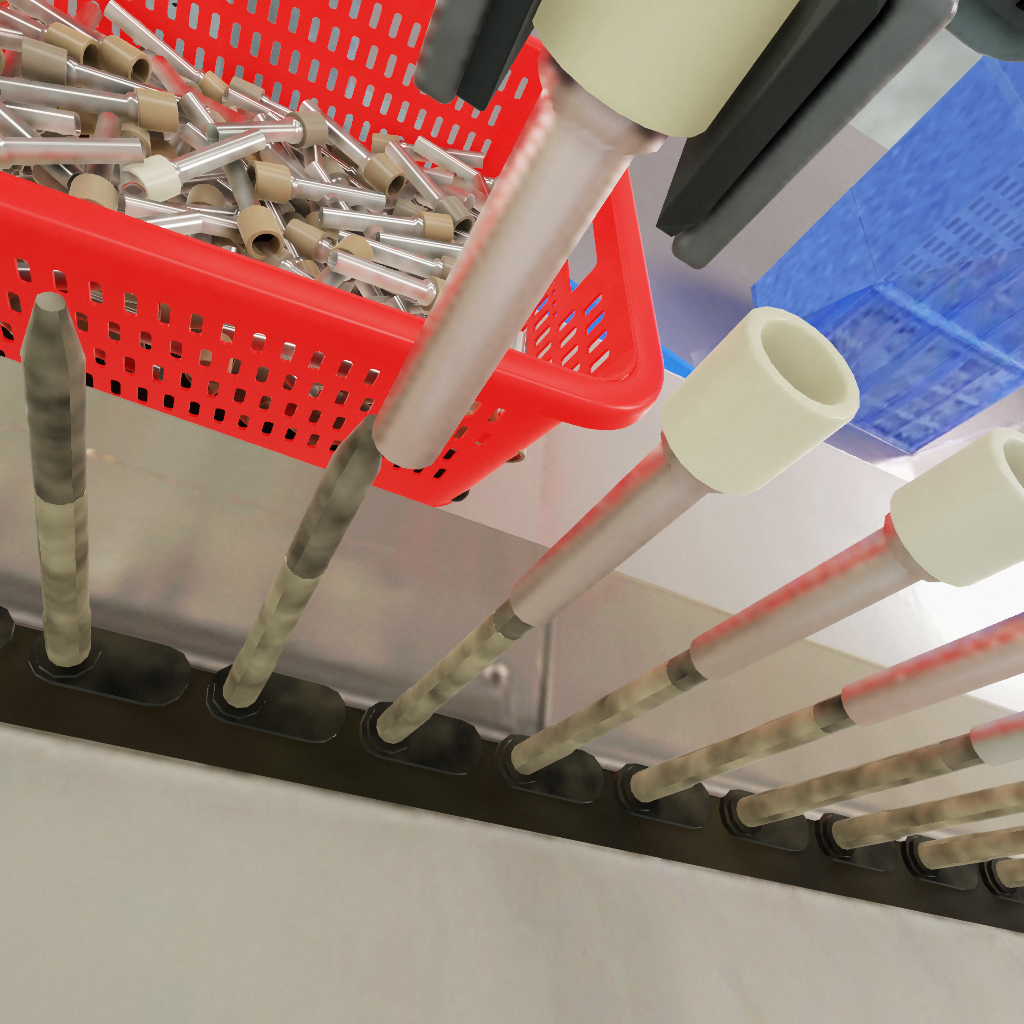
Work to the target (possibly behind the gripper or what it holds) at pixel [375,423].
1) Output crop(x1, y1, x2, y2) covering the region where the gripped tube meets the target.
crop(300, 370, 490, 560)
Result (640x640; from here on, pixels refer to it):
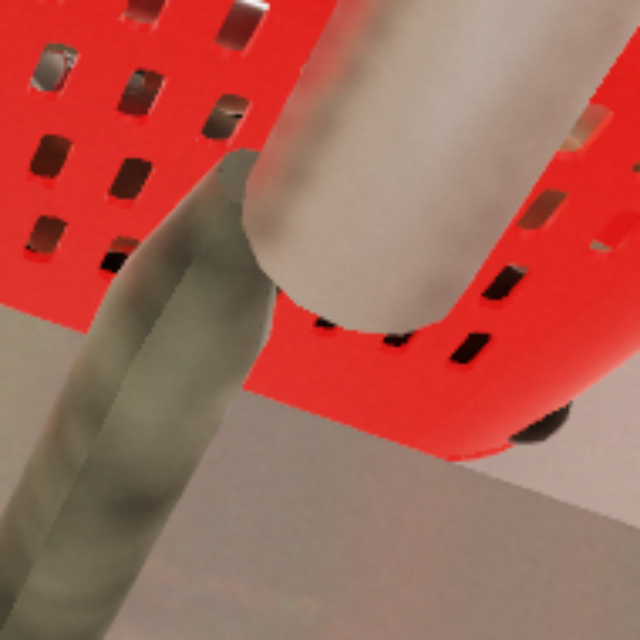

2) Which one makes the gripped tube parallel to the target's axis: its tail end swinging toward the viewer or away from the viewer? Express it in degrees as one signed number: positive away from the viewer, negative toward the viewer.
-1

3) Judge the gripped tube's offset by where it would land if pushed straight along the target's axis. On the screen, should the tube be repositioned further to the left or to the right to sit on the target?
It should be repositioned further to the left.

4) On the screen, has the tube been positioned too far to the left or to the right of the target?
It has been positioned too far to the right.

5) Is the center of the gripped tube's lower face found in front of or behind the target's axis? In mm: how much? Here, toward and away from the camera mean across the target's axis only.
in front, 1.7 mm

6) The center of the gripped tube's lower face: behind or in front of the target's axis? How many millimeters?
in front, 1.7 mm
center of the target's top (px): [255, 179]
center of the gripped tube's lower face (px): [358, 234]
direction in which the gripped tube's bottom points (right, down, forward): [-0.44, 0.51, 0.74]
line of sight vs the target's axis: 41°
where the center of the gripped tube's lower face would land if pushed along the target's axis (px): [345, 257]
